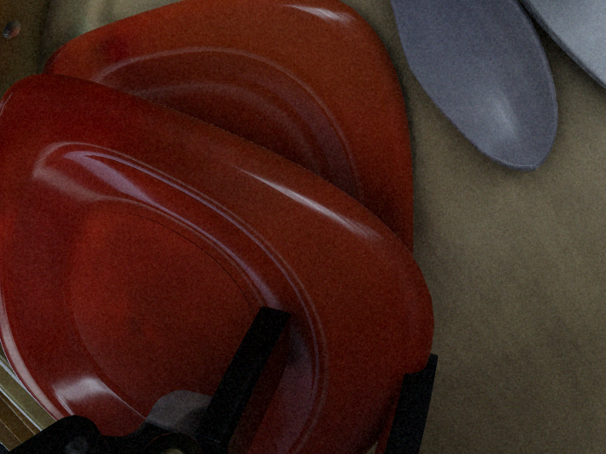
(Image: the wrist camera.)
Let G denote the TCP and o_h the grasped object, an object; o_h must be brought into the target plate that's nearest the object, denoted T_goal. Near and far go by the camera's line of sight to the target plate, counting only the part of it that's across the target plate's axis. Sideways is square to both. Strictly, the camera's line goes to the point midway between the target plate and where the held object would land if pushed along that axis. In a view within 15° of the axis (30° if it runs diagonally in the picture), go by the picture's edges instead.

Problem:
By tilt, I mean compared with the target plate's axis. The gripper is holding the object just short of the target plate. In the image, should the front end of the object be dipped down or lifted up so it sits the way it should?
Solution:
up

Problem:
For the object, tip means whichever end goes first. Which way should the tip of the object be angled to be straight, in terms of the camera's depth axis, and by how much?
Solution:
Toward the camera, 11°

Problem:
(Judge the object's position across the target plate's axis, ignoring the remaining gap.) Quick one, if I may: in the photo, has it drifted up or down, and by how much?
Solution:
Down, 16.7 mm

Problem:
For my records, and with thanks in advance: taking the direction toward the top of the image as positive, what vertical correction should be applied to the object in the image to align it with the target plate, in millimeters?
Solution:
+16.7 mm
